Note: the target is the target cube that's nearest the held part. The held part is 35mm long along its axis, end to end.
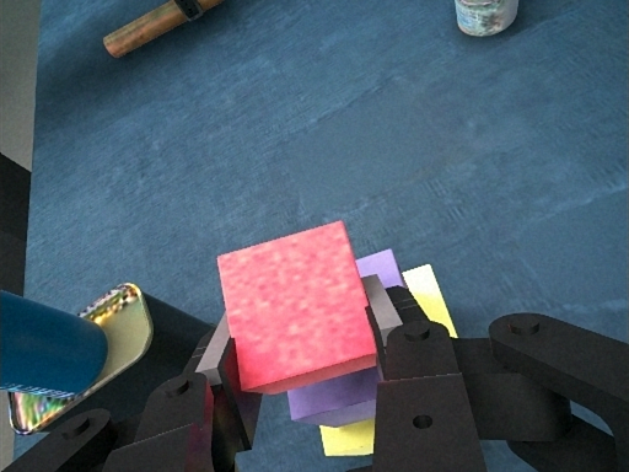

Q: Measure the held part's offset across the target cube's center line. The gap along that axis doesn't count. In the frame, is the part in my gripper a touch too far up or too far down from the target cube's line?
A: down

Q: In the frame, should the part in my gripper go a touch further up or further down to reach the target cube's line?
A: up

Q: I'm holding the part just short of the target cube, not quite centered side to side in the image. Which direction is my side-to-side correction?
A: Rightward.

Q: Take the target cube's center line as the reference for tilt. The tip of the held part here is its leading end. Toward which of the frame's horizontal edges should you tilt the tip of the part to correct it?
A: Toward the bottom edge

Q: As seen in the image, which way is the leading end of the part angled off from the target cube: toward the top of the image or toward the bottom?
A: top

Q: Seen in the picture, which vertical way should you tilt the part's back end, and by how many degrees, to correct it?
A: Up, 6°

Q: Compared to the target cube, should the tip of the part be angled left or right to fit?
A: Right.

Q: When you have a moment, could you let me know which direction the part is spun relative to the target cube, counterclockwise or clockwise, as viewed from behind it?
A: Counterclockwise

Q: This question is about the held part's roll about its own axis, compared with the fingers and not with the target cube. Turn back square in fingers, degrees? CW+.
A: +3°

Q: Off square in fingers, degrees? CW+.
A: -3°

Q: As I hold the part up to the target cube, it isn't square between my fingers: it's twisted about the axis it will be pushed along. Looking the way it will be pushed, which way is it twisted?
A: Counterclockwise
